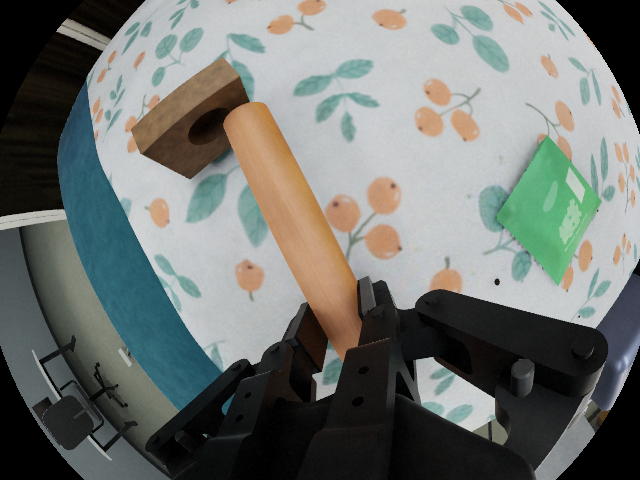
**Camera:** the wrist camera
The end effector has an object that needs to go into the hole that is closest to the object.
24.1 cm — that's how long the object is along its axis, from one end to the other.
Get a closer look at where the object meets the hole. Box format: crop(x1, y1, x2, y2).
crop(160, 40, 380, 260)
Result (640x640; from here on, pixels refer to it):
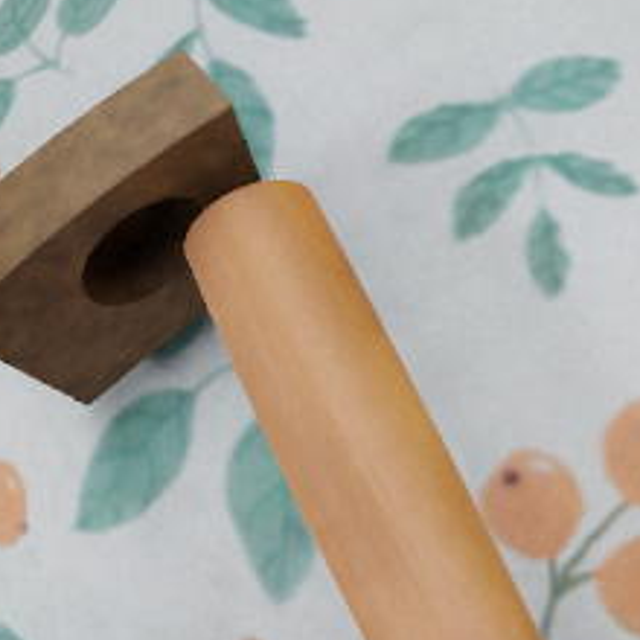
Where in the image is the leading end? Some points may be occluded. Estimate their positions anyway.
(248, 221)
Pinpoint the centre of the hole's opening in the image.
(147, 253)
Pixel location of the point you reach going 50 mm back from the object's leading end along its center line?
(357, 446)
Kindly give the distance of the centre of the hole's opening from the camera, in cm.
13.4 cm
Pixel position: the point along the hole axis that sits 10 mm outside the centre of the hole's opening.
(171, 288)
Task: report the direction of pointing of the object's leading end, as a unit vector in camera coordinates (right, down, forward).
[-0.45, -0.89, -0.06]
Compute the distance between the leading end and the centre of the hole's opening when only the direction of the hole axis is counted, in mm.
4.8 mm
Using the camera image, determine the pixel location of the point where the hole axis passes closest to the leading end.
(158, 269)
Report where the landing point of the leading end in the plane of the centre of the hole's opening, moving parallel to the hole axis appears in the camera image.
(236, 206)
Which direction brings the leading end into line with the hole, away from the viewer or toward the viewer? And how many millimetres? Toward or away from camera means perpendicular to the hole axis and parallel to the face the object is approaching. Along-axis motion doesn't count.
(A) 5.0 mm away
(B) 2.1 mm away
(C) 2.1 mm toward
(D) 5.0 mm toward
D
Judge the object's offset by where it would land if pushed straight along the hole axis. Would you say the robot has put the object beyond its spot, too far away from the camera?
Yes
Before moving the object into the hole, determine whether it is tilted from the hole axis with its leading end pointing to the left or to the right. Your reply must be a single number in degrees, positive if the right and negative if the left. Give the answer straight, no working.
10
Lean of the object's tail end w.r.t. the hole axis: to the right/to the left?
Left
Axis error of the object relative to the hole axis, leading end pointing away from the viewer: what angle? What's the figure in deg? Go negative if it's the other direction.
-1
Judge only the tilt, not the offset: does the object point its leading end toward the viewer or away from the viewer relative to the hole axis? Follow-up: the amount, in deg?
Toward, 1°
